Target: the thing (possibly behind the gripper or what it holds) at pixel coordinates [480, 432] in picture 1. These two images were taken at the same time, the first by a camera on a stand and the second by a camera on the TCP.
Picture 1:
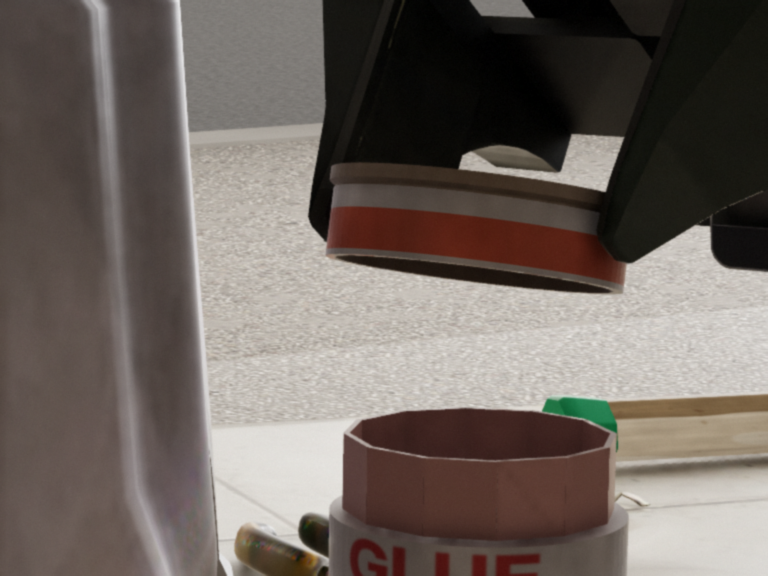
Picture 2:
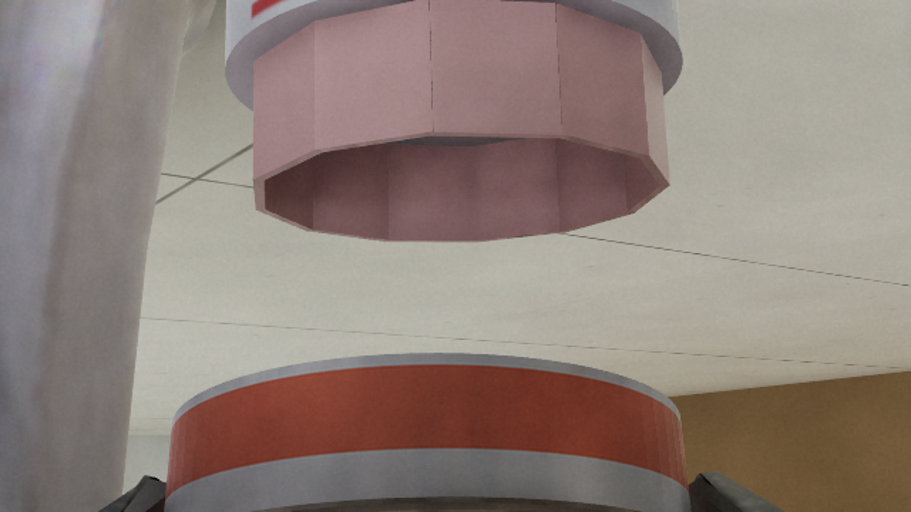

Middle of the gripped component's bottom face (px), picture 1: (473, 274)
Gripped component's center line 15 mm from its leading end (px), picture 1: (482, 208)
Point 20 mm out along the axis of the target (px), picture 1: (482, 344)
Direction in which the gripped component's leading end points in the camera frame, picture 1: [-0.13, 0.99, -0.05]
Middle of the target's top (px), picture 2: (459, 198)
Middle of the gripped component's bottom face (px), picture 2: (429, 436)
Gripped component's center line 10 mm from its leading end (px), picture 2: (430, 509)
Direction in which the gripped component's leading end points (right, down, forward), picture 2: [-0.02, -0.91, 0.42]
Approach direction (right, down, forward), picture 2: [-0.03, -0.98, 0.21]
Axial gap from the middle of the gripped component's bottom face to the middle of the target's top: 35 mm
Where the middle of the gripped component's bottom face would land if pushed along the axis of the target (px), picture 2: (422, 190)
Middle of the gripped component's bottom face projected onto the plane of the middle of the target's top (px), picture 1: (470, 426)
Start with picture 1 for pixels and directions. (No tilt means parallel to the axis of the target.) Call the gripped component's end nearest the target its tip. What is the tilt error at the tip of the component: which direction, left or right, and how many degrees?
Left, 6°
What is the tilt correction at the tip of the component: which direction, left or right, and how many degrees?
Right, 6°
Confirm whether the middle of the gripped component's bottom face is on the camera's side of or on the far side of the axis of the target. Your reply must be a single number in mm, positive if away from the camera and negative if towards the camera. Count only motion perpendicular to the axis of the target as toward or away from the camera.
7
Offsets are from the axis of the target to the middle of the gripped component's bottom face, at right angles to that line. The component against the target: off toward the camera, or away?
away
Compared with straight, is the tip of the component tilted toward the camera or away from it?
The tip is tilted 11° toward the camera.
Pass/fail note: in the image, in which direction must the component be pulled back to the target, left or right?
Right
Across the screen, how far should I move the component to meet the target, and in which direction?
2 mm to the right
